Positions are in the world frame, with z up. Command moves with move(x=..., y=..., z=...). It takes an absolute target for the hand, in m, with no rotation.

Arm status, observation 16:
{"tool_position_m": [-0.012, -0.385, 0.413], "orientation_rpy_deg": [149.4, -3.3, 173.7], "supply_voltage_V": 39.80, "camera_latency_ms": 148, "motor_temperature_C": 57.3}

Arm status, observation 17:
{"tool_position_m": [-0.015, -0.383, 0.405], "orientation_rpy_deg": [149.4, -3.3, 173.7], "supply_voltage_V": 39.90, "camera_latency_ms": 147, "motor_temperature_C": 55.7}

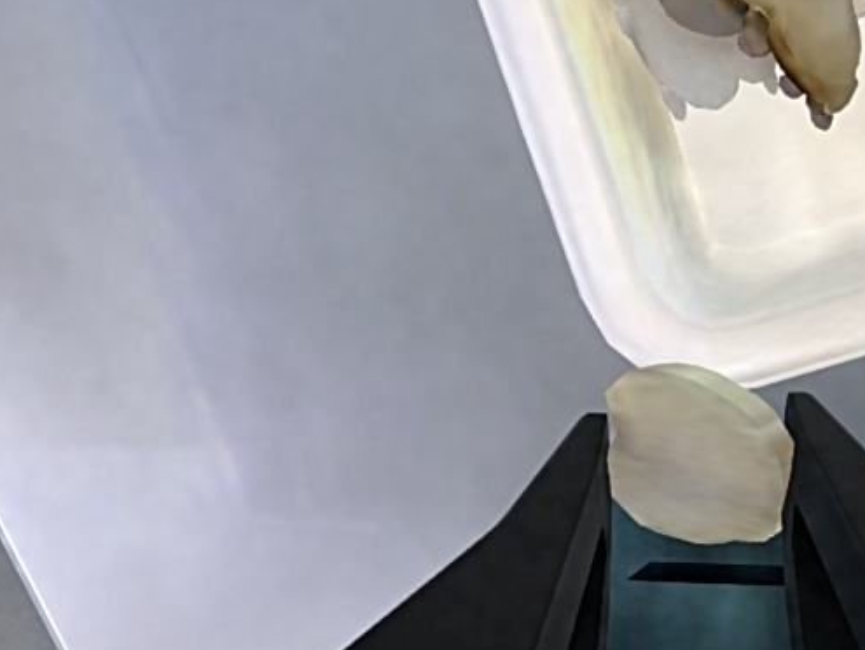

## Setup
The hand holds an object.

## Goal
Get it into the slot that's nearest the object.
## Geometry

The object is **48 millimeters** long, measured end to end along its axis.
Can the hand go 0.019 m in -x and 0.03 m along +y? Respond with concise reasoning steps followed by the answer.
Now at [-0.015, -0.383, 0.405]
Move by [-0.019, 0.030, 0.000]
x: -0.015 - 0.019 = -0.034
y: -0.383 + 0.030 = -0.353
z: 0.405 + 0.000 = 0.405
So: move(x=-0.034, y=-0.353, z=0.405)
